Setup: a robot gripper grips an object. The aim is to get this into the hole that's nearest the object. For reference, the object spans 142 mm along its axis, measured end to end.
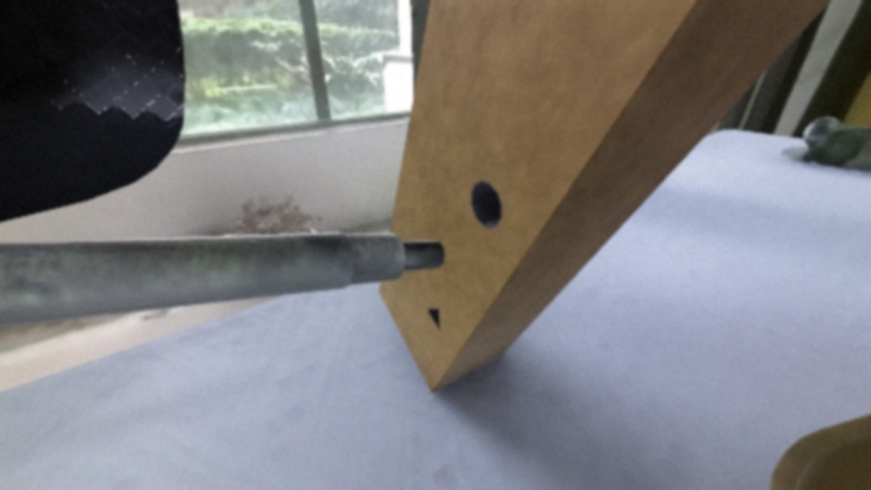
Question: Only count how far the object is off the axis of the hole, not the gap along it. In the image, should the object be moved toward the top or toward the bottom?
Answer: Top

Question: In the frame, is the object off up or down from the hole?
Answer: down

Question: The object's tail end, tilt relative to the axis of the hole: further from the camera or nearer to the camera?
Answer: nearer

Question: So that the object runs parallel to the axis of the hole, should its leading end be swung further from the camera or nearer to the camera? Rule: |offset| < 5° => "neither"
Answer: nearer

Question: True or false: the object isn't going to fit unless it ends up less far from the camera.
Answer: True

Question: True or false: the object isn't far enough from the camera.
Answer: False

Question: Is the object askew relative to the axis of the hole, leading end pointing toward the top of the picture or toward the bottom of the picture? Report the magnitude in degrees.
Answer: down, 13°

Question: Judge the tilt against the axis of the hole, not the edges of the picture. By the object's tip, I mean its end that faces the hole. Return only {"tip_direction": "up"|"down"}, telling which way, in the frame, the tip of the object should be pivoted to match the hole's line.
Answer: {"tip_direction": "up"}
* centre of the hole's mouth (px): (485, 205)
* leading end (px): (436, 254)
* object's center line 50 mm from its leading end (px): (123, 273)
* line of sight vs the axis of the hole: 54°
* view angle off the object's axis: 53°
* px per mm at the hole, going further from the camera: 2.7
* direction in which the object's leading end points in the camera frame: [0.80, -0.03, 0.60]
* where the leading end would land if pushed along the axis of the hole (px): (490, 235)
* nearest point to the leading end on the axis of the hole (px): (429, 221)
